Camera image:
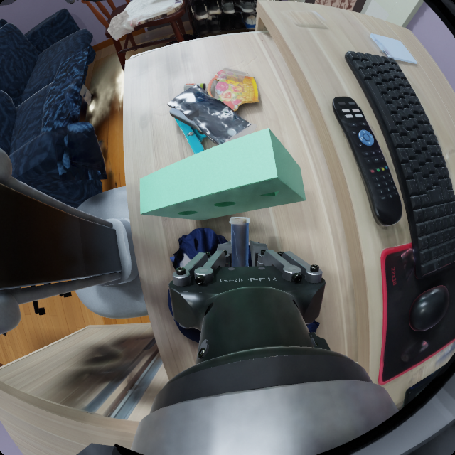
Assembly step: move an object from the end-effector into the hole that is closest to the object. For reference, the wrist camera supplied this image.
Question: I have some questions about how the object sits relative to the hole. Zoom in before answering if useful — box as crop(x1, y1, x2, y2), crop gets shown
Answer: crop(190, 180, 310, 300)
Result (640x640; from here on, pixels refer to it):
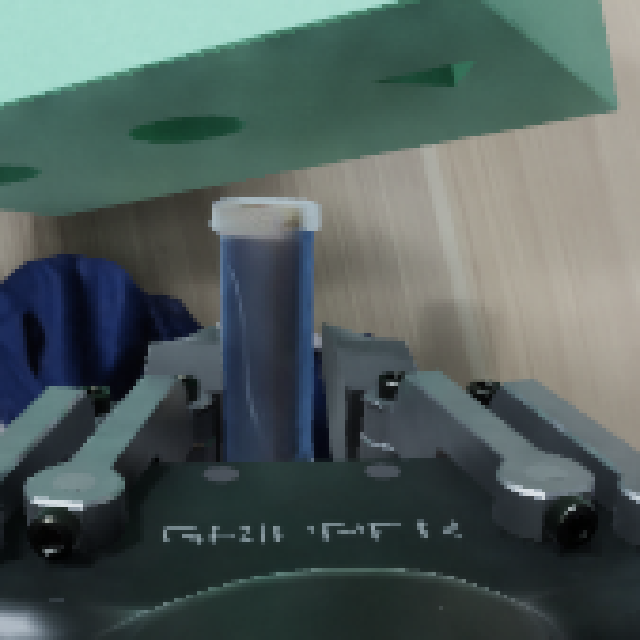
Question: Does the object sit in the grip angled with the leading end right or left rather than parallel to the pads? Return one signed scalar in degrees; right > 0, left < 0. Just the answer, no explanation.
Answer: 1.5
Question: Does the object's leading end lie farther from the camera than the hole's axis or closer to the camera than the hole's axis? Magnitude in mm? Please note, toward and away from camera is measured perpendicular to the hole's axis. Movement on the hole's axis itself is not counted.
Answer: Unclear from this view: somewhere between 18.0 mm closer and 3.0 mm closer. I'd look again from closer, or from another side.
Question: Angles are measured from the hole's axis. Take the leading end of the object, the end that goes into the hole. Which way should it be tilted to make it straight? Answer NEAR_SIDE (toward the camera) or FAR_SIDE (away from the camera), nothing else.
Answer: FAR_SIDE
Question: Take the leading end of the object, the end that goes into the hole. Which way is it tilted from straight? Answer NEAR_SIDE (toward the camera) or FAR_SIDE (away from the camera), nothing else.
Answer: NEAR_SIDE
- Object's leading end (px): (265, 201)
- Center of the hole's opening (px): (186, 130)
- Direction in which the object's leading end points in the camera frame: [0.01, -0.99, -0.11]
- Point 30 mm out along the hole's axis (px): (201, 281)
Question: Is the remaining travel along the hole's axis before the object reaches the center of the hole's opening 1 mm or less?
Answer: No
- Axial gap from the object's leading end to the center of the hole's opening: 16.3 mm
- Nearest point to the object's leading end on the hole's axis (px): (194, 211)
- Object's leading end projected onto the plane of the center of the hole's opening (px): (256, 117)
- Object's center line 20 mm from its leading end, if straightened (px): (276, 305)
